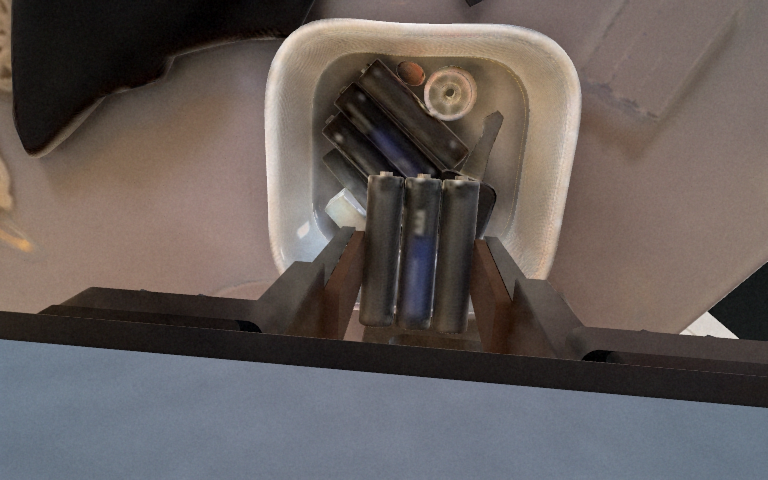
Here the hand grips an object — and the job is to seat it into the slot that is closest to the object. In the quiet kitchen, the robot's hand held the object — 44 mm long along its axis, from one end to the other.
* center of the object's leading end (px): (412, 326)
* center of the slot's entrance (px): (441, 346)
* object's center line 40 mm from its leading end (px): (422, 189)
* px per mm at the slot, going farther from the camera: 1.8
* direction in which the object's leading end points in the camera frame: [-0.07, 0.99, 0.13]
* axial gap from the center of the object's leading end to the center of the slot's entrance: 11 mm
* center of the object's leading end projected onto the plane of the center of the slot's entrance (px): (409, 359)
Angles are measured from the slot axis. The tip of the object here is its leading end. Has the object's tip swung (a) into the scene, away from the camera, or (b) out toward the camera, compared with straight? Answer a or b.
b
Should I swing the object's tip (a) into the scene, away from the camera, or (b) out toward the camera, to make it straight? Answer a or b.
a
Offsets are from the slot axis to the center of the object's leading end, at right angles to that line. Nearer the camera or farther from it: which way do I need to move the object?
Farther from it.
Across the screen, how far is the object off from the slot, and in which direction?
9 mm to the left
